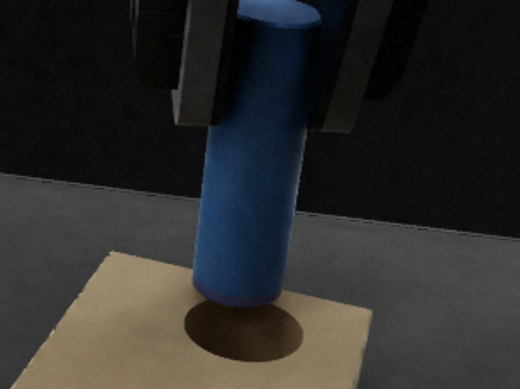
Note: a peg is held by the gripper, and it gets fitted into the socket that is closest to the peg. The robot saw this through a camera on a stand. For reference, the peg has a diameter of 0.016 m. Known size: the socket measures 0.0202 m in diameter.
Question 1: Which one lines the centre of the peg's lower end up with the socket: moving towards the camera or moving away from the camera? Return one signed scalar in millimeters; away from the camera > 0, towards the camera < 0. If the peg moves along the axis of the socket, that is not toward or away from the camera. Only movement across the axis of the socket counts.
-12
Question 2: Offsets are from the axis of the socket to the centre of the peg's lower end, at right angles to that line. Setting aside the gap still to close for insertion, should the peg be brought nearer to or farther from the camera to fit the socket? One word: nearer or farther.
nearer
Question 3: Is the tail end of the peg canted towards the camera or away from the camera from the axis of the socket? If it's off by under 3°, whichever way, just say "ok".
ok
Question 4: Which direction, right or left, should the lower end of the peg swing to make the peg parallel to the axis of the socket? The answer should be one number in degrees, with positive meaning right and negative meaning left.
-1
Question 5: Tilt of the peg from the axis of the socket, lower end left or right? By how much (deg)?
Right, 1°
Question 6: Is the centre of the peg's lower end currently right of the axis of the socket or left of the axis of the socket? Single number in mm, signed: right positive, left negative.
-2
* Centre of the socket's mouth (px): (244, 328)
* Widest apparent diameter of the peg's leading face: 91 px
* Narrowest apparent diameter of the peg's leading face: 43 px
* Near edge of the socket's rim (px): (239, 361)
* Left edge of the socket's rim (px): (184, 319)
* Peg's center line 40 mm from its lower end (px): (265, 69)
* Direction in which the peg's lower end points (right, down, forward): [-0.15, 0.87, 0.46]
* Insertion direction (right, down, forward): [-0.17, 0.86, 0.48]
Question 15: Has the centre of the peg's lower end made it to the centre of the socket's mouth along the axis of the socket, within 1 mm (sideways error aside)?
Yes
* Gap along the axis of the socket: 1 mm
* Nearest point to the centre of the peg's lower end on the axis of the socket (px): (244, 323)
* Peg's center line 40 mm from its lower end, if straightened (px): (269, 71)
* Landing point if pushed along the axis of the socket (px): (236, 290)
